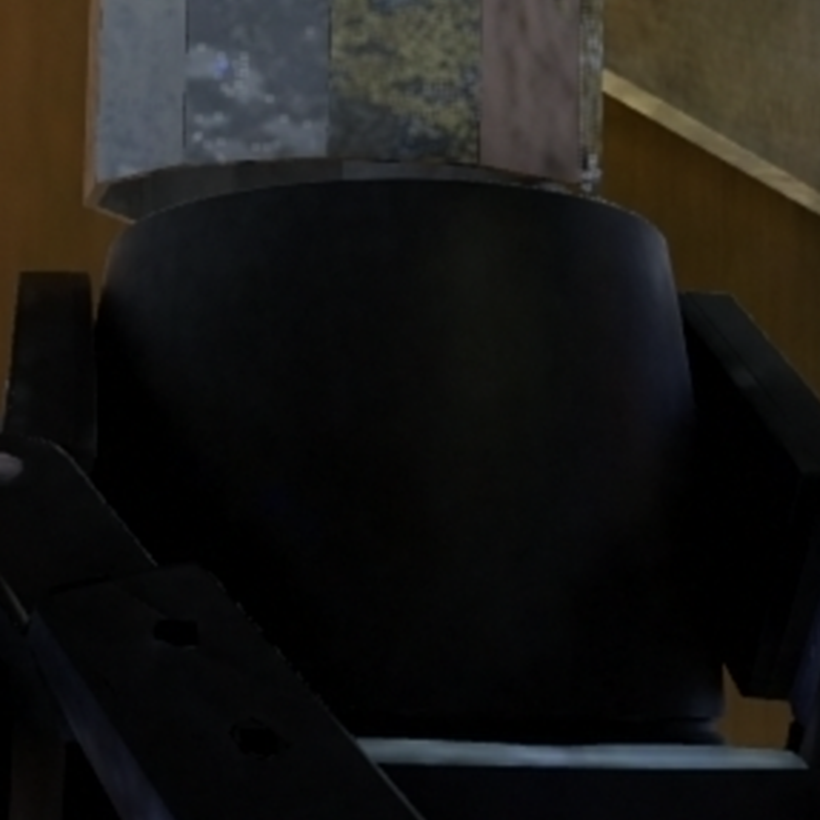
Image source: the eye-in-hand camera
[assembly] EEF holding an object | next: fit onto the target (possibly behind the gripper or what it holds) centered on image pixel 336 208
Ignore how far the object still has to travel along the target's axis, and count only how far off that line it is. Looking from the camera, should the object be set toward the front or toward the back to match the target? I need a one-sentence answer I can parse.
It should be set toward the back.

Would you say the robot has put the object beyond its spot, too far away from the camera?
No

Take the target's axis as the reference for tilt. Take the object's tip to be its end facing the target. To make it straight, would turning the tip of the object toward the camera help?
Yes

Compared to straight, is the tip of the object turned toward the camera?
No

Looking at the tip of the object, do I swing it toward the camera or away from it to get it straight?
Toward

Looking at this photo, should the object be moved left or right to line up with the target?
It should be moved left.

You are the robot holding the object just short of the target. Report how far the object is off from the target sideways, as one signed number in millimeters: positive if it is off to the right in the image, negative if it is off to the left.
+4 mm
